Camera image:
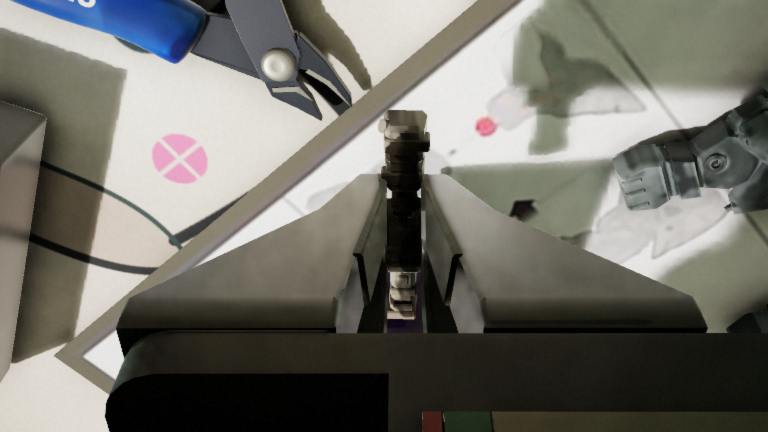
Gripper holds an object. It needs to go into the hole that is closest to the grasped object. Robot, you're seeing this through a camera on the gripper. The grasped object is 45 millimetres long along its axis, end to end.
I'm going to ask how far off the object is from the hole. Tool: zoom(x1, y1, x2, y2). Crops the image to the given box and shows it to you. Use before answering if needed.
zoom(300, 190, 470, 360)
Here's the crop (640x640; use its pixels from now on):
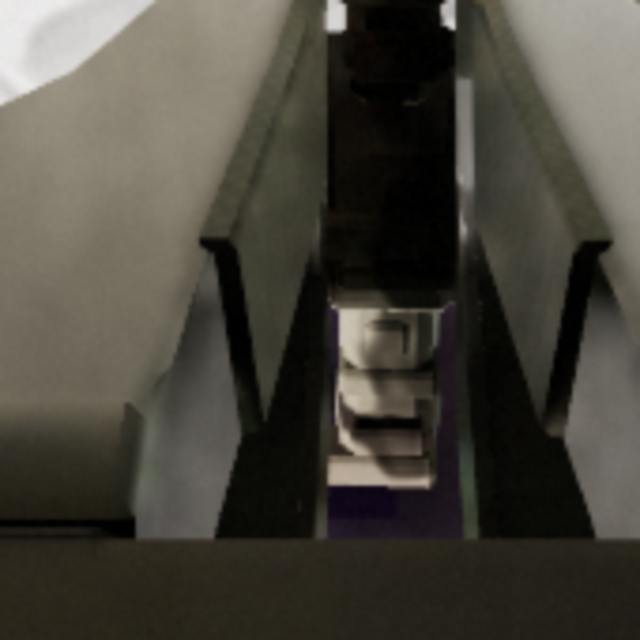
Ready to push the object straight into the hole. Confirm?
No. Swing the object's back end 4.7 deg left and 13.1 deg to the near side, pivoting on its leading end. Shift the object 2.4 mm left and 0.7 mm to the far side. Then guide it straight in.
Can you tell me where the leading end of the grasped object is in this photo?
(379, 449)
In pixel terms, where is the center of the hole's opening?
(337, 464)
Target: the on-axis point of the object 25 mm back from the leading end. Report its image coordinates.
(383, 79)
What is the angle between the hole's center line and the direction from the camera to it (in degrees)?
33.7 deg
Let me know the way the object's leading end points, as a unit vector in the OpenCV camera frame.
[0.01, 0.81, 0.59]
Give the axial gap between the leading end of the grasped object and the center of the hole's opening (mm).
2.1 mm
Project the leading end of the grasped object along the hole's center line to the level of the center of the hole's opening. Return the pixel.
(381, 470)
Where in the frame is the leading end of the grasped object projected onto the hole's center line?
(335, 443)
